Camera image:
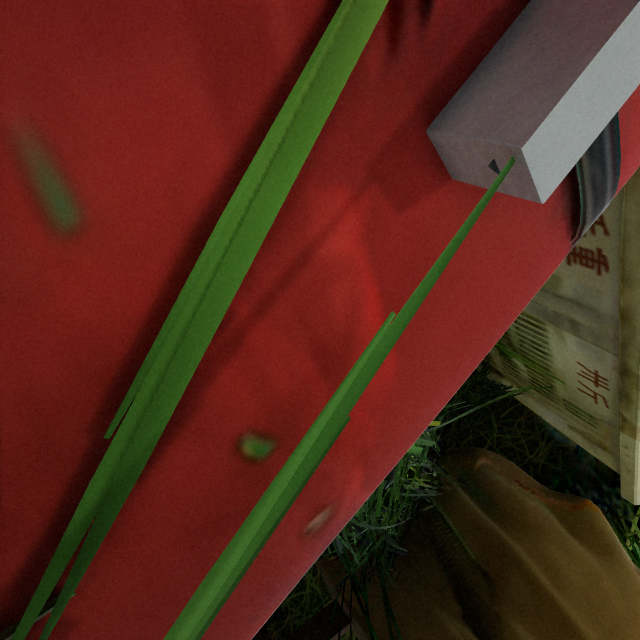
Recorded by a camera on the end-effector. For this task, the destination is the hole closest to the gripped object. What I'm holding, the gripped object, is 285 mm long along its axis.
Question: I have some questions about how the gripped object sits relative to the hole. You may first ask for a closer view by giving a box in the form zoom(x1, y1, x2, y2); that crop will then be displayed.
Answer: zoom(410, 120, 580, 290)
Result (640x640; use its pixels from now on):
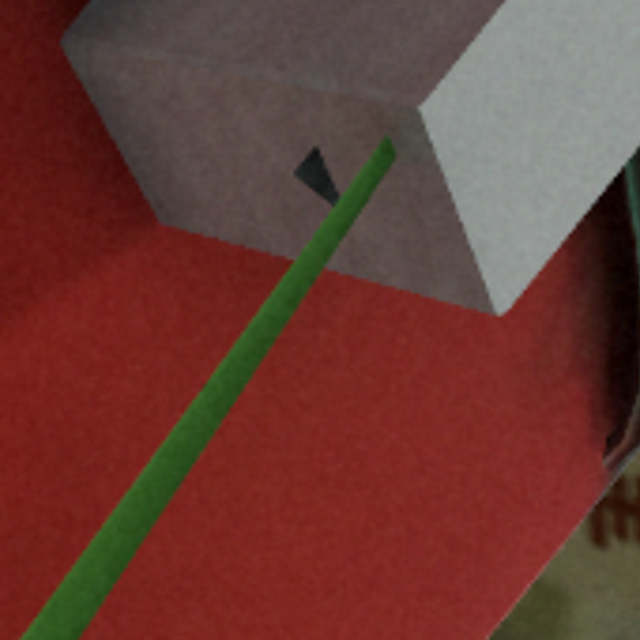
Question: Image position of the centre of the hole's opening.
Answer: [312, 178]
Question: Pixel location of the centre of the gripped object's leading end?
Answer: [389, 144]
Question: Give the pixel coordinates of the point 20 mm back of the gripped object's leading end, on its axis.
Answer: [187, 432]
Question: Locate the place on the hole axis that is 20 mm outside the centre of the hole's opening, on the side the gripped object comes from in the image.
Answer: [108, 434]
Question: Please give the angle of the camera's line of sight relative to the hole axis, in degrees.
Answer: 64°
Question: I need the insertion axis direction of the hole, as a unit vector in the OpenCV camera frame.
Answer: [0.62, -0.78, 0.00]
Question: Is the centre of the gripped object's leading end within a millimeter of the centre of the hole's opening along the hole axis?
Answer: Yes
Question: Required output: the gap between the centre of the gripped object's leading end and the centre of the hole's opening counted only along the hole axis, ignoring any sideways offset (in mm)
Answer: 0.5 mm
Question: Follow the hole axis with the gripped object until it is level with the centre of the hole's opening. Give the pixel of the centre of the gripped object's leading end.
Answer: [394, 138]
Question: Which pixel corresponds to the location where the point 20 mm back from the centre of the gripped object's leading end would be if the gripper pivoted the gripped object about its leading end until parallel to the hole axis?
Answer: [164, 425]
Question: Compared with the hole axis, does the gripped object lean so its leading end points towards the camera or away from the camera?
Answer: Away
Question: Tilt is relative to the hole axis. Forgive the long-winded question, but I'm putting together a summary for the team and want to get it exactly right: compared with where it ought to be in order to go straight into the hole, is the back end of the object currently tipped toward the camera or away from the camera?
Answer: Toward
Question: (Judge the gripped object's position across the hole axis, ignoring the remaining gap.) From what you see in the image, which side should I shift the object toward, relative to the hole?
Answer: The left
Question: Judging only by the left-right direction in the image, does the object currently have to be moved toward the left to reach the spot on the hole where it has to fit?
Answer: Yes
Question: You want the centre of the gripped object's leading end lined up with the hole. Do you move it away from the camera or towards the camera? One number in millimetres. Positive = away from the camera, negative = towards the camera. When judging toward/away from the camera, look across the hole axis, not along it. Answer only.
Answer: 9.1
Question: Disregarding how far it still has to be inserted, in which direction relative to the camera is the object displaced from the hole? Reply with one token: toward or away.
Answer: toward
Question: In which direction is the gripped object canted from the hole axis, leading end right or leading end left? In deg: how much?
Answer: Left, 3°
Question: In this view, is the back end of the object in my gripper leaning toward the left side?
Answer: No
